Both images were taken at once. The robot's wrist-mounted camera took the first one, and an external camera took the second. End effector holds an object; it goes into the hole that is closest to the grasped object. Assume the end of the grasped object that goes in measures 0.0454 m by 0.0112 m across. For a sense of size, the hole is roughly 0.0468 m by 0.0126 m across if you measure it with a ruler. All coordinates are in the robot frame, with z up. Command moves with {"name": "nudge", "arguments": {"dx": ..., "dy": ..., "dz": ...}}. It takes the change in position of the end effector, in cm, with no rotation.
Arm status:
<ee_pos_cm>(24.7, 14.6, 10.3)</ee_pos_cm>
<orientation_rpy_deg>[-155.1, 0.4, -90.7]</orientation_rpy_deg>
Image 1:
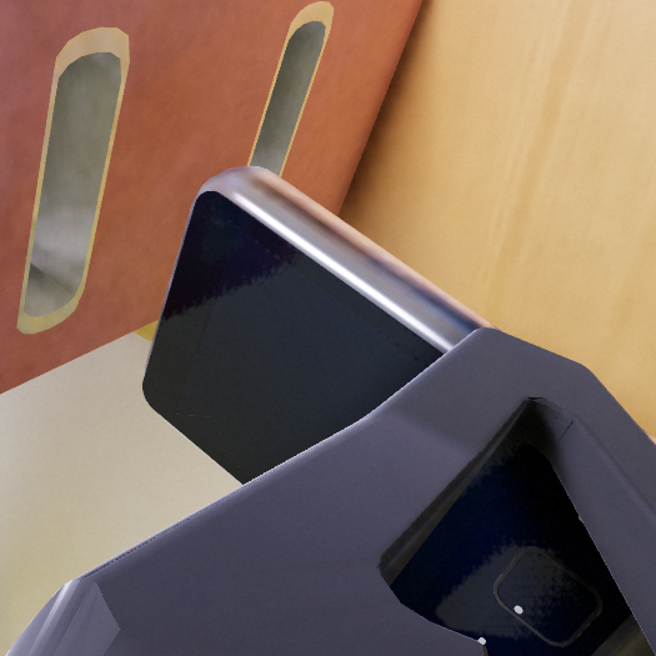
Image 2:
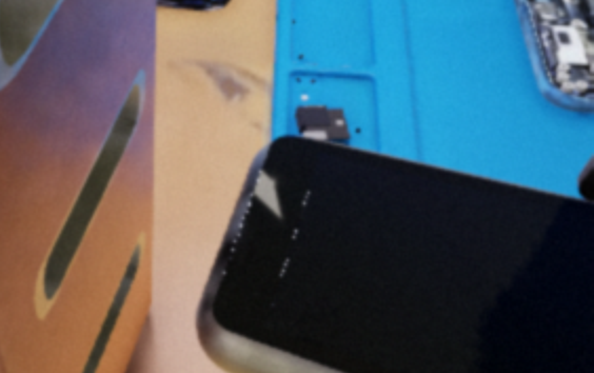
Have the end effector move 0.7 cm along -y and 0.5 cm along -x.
{"name": "nudge", "arguments": {"dx": -0.5, "dy": -0.7, "dz": 0.0}}
